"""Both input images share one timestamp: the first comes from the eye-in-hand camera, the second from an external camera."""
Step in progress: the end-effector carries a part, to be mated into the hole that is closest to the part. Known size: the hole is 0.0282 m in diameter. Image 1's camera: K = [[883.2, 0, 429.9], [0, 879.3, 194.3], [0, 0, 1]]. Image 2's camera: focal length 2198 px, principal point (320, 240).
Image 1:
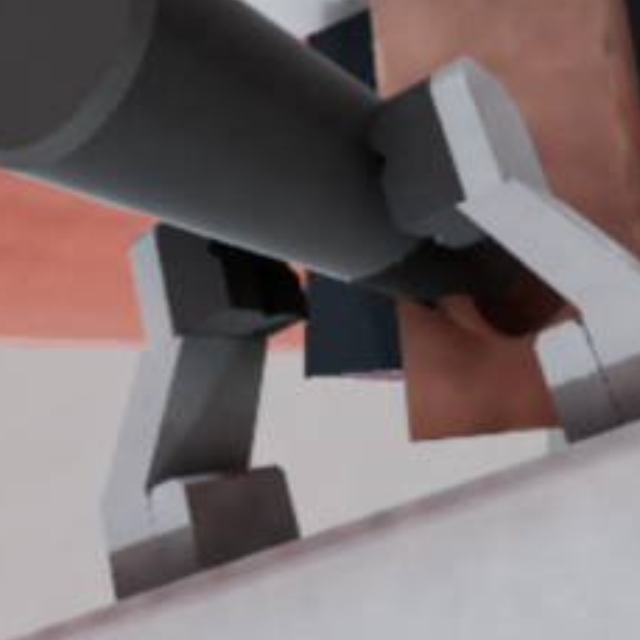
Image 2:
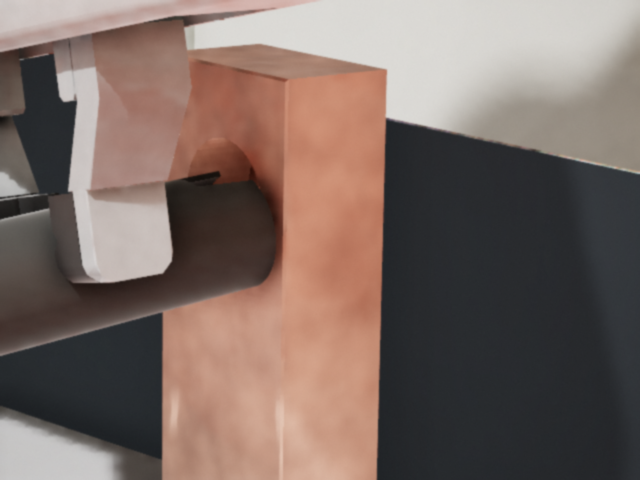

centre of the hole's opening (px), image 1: (502, 257)
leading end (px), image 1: (459, 240)
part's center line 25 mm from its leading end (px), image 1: (390, 205)
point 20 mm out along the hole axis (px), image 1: (456, 240)
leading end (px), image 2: (238, 228)
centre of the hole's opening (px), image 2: (223, 202)
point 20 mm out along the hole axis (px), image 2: (145, 213)
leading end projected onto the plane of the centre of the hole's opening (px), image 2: (243, 227)
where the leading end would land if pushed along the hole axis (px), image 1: (462, 241)

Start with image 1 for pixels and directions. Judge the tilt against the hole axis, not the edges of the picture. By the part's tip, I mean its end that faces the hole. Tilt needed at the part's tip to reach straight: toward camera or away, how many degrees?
Away, 3°

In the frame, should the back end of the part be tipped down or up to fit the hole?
down

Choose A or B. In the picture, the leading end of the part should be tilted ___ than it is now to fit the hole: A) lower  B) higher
B

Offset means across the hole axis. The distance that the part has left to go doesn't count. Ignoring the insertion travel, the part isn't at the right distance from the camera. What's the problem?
It's too far from the camera.

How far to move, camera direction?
8.3 mm toward the camera.
